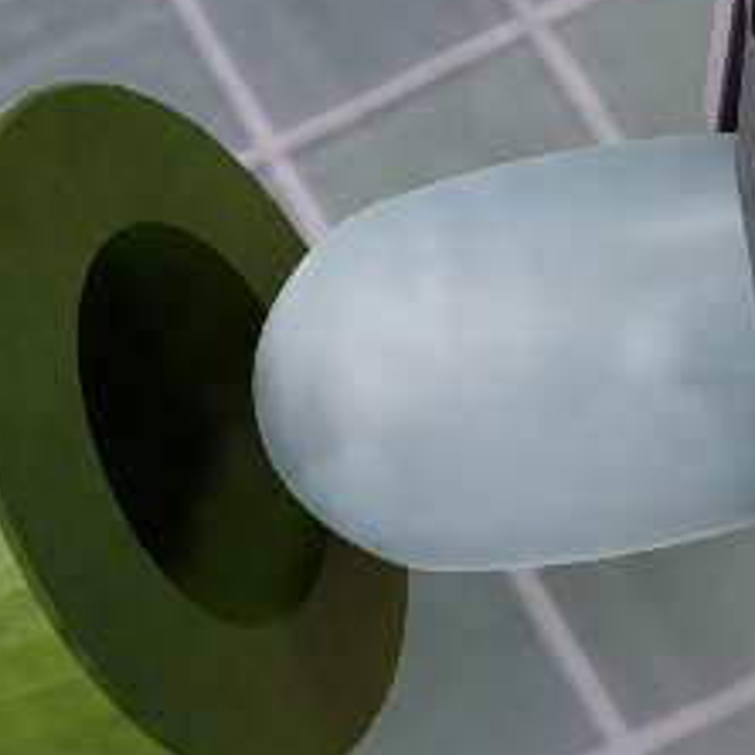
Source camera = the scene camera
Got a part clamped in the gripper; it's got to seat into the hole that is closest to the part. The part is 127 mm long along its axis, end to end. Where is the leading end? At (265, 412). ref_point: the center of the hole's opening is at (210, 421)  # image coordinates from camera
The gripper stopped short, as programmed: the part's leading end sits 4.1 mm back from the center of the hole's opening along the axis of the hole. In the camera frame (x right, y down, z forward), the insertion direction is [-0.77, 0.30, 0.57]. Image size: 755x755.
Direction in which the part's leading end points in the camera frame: [-0.89, 0.16, 0.43]
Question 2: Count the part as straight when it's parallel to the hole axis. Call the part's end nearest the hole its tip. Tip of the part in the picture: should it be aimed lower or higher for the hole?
lower
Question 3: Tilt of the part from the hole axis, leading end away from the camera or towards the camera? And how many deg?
9° towards
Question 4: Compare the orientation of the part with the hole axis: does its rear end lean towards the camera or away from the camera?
Away
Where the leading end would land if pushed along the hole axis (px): (226, 427)
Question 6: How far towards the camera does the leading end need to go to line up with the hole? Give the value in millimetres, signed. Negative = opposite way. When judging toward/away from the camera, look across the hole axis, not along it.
2.0
